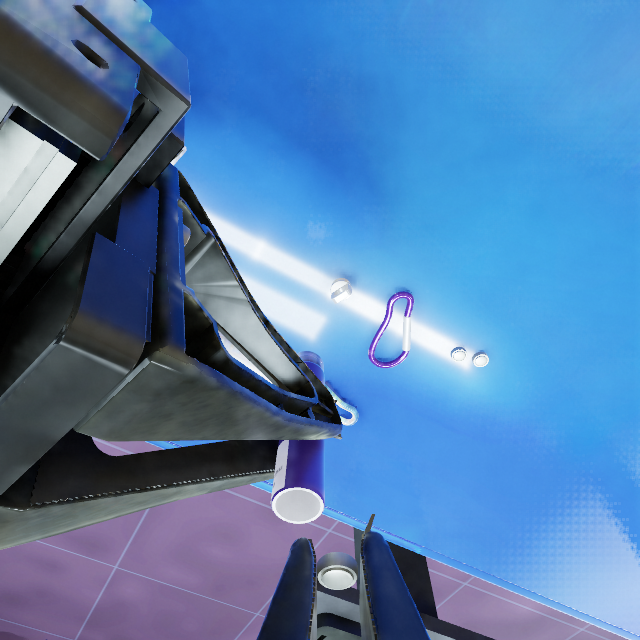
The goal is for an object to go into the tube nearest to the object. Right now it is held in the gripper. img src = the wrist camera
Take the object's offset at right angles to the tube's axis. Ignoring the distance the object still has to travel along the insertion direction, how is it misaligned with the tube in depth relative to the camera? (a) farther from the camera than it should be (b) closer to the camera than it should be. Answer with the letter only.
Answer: a
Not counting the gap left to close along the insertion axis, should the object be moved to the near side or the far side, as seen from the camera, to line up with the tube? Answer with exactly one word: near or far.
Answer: near
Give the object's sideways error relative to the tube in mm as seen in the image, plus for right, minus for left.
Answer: +9.3 mm
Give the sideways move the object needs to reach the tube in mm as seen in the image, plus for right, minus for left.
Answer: -9.3 mm
